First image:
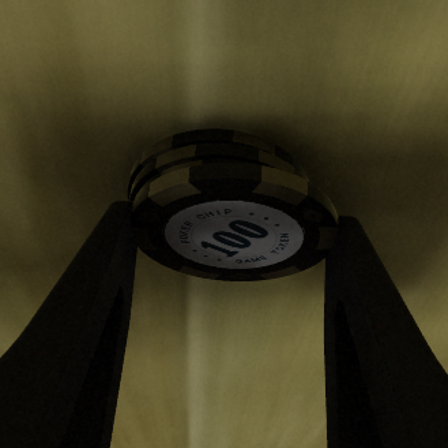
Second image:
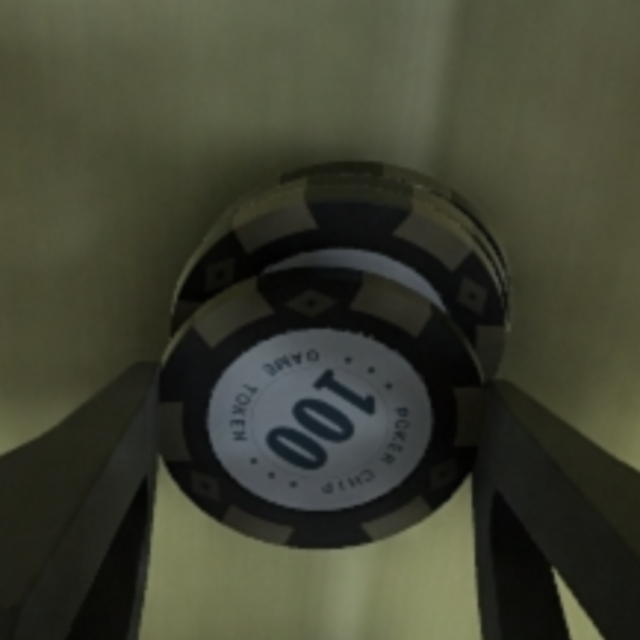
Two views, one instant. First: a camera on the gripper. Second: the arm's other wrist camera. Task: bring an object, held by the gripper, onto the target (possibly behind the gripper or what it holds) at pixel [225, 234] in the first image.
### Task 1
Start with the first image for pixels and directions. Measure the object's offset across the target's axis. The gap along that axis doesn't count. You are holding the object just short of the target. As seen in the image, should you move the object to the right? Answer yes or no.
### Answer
No
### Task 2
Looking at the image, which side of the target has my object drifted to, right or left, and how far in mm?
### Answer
Right, 1.8 mm
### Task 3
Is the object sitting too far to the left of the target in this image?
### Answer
No
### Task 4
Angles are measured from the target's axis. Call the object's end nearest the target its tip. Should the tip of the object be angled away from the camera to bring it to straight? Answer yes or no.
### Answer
yes
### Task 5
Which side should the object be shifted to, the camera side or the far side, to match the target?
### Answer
The far side, 7.9 mm.
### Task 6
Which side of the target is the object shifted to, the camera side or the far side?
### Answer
The camera side, 7.9 mm.
